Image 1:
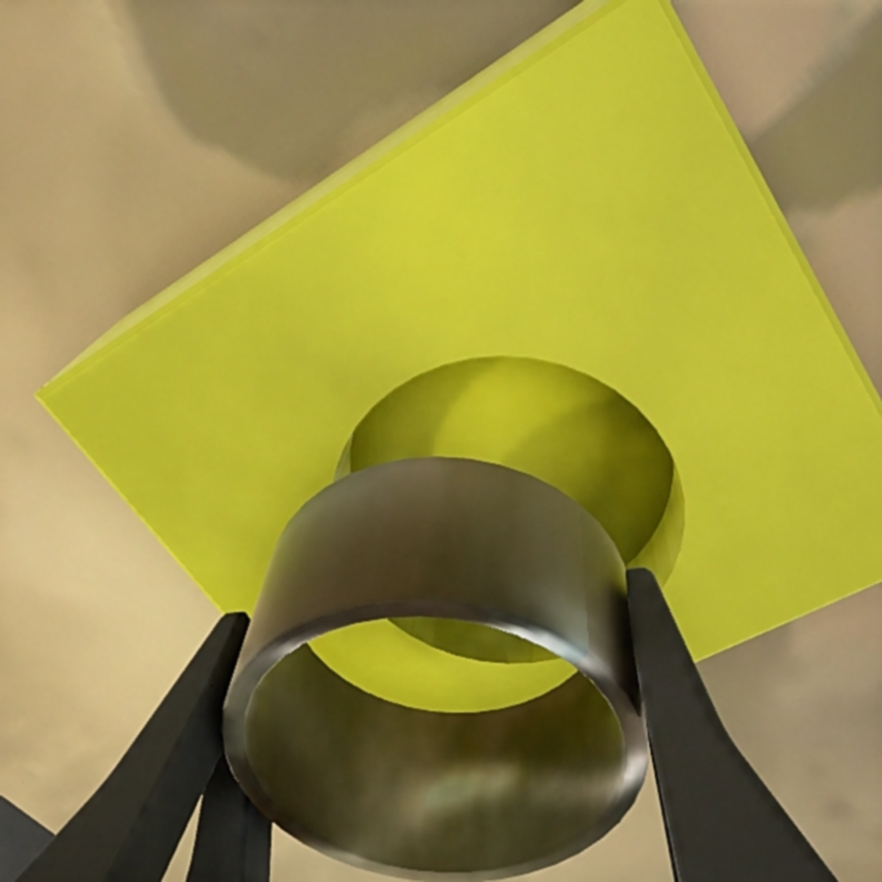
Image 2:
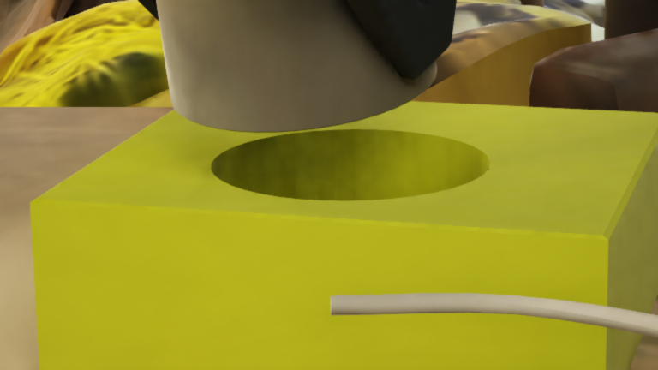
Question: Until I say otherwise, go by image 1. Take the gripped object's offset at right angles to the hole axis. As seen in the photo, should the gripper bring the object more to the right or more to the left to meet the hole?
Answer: It should bring it more to the right.

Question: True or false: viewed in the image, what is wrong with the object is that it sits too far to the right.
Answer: False

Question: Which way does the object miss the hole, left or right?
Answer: left

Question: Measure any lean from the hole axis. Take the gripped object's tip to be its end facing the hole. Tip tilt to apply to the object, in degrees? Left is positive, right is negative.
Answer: -2°

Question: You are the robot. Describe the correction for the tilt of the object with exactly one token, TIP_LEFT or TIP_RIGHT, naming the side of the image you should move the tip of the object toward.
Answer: TIP_RIGHT

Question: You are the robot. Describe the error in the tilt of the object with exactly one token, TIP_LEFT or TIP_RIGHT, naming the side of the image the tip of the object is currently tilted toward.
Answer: TIP_LEFT

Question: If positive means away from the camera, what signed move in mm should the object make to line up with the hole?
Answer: -6.3 mm

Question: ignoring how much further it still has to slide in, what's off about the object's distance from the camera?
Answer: it's too far

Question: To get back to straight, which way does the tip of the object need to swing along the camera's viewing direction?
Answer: Away from the camera
